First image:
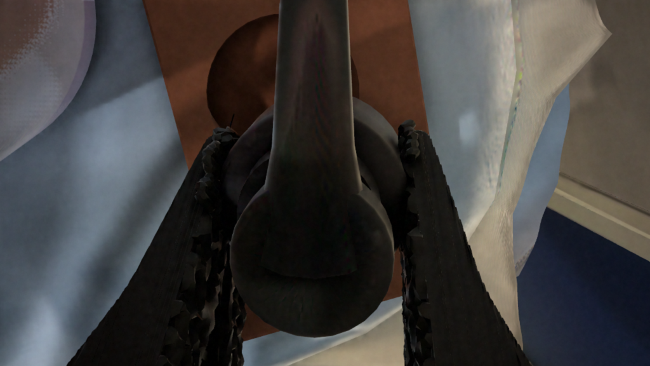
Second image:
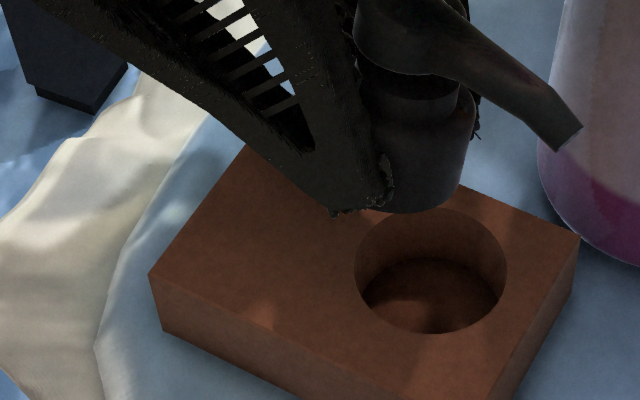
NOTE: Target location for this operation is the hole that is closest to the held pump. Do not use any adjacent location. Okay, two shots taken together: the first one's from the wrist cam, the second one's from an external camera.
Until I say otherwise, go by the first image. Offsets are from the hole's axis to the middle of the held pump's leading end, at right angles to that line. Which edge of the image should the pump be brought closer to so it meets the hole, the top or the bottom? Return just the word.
top
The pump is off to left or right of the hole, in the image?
Right
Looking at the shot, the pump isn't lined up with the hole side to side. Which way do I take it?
Left
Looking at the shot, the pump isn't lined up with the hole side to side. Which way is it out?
Right
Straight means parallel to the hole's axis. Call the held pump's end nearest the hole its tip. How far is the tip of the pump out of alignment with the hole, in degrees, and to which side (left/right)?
16 degrees, right
